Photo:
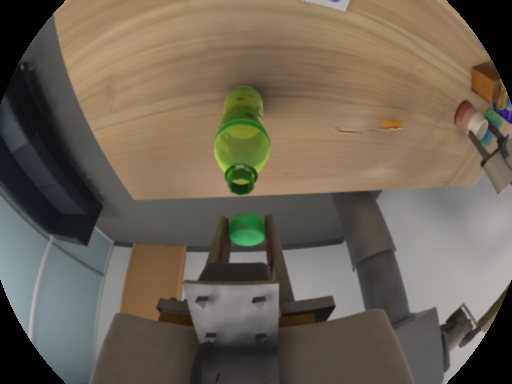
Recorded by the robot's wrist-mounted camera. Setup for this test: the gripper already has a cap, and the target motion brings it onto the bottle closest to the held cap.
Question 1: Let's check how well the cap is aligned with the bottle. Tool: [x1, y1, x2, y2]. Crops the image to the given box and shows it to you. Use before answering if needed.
[210, 160, 310, 260]
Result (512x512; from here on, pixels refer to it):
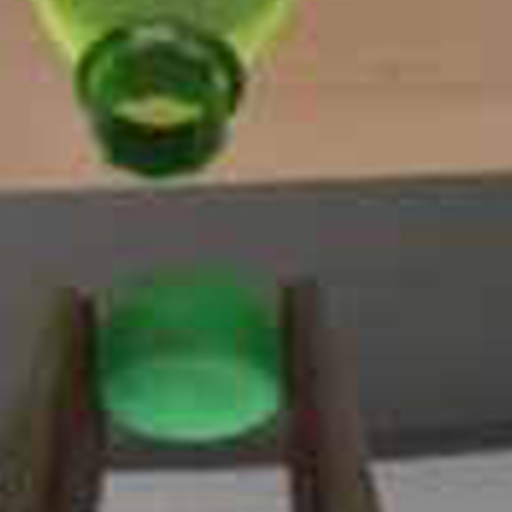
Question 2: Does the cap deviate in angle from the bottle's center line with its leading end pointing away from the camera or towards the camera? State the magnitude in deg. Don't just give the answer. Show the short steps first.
If it were straight, the cap would be seen about 60° from end-on
It's seen about 56° from end-on
Its back end leans 60 - 56 = 4° towards the camera, so its leading end points away from the camera
Answer: Away, 4°
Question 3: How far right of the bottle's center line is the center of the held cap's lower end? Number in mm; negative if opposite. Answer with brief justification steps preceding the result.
Leading end at [190, 323], bottle at [158, 138]
Gap along the axis ≈ 32.1 mm
Pushed straight on, it lands at [188, 175]
Its miss has a component of 30.4 px right
Scale that way ≈ 5.44 px/mm
Offset = 30.4 / 5.44 = 5.6 mm
Answer: 5.6
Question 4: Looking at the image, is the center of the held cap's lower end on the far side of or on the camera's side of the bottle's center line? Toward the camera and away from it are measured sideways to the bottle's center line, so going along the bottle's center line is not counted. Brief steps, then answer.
Leading end at [190, 323], bottle at [158, 138]
Gap along the axis ≈ 32.1 mm
Pushed straight on, it lands at [188, 175]
Its miss has a component of 37.0 px away from the camera
Scale that way ≈ 3.53 px/mm
Offset = 37.0 / 3.53 = 10.5 mm
Answer: Far side
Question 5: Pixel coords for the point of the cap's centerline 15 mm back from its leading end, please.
[190, 400]
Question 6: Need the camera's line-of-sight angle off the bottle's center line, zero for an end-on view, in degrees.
48°
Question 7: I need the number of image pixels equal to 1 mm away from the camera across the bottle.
3.7
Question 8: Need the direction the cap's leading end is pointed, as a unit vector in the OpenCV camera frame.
[-0.02, -0.73, 0.69]
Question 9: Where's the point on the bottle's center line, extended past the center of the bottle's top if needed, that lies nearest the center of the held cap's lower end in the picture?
[156, 289]
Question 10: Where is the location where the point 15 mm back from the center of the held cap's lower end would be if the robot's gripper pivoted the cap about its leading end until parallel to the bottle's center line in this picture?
[191, 403]
